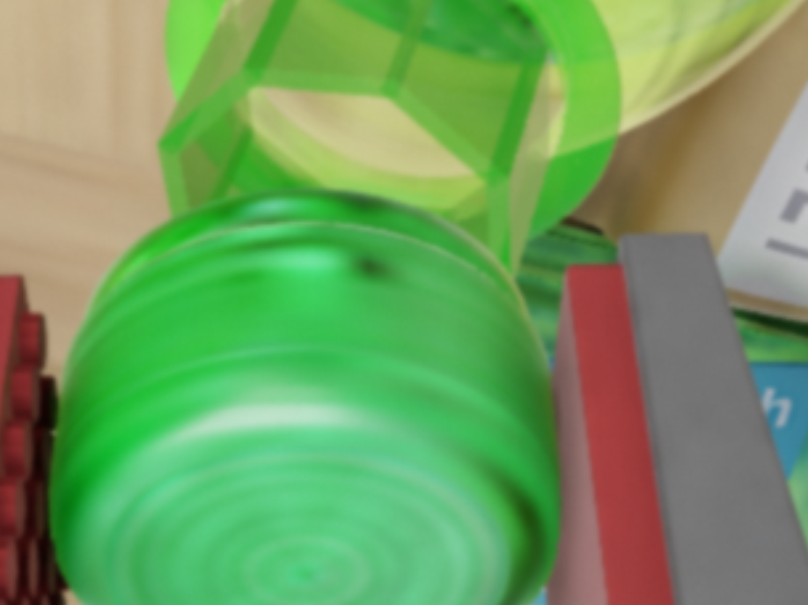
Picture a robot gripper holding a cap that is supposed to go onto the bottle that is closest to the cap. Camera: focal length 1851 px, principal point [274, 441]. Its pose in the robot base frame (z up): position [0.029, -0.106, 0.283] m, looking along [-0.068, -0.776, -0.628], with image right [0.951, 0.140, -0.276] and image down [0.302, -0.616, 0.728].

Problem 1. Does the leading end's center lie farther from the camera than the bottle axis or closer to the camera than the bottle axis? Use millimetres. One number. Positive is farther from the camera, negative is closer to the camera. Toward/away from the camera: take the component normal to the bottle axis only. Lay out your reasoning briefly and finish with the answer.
Leading end at [305, 351], bottle at [334, 218]
Gap along the axis ≈ 9.0 mm
Pushed straight on, it lands at [342, 256]
Its miss has a component of 32.8 px farther from the camera
Scale that way ≈ 11.05 px/mm
Offset = 32.8 / 11.05 = 3.0 mm
Final answer: 3.0
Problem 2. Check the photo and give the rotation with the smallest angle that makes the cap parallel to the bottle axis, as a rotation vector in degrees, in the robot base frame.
[2, -15, 0]
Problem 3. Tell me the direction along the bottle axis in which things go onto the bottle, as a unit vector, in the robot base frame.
[0.00, 0.00, -1.00]
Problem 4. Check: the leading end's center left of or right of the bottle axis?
Right
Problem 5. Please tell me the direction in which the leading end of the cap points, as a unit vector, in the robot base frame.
[-0.27, -0.03, -0.96]
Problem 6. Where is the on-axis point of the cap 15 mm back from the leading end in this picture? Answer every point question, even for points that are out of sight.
[306, 543]
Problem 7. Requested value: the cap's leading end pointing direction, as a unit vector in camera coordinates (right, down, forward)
[0.01, -0.76, 0.64]
